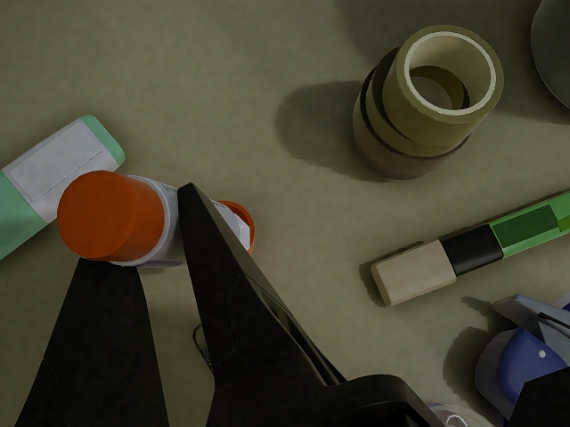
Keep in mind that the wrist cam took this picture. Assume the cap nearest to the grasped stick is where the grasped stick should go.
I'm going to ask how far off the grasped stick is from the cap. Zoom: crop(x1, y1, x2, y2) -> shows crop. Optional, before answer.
crop(90, 130, 300, 340)
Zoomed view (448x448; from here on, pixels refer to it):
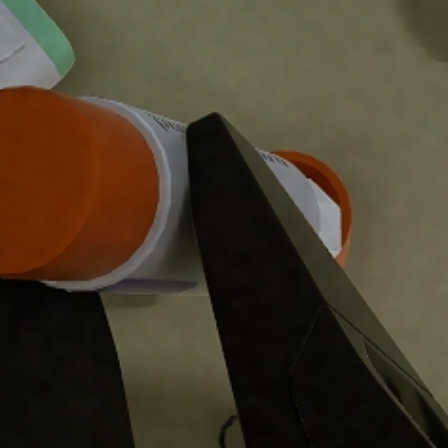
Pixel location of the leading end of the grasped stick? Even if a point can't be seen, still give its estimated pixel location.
[291, 231]
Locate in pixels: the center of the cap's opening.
[283, 214]
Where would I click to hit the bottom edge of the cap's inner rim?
[281, 272]
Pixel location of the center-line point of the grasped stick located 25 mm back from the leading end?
[228, 219]
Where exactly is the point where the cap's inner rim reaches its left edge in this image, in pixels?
[224, 213]
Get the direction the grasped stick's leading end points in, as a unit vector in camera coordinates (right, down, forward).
[0.25, 0.10, 0.96]
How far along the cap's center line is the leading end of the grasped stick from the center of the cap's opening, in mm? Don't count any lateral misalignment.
Unclear when looking along the axis: roughly 0 to 16 mm. A side view would settle it.
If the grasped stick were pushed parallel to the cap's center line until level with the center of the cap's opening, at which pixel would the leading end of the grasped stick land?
[292, 240]
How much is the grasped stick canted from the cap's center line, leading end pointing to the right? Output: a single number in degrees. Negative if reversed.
18
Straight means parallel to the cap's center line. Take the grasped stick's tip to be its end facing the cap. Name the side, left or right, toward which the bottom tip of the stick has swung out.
right
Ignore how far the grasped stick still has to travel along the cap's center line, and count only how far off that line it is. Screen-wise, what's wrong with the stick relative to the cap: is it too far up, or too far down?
It's too far down on the screen.
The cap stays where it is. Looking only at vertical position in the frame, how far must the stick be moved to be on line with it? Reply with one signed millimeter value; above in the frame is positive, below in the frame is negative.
+4.1 mm
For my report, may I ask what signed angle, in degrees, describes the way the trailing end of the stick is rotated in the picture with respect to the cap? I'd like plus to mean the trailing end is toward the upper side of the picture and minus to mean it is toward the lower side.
-10°
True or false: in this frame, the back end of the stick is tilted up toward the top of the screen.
False
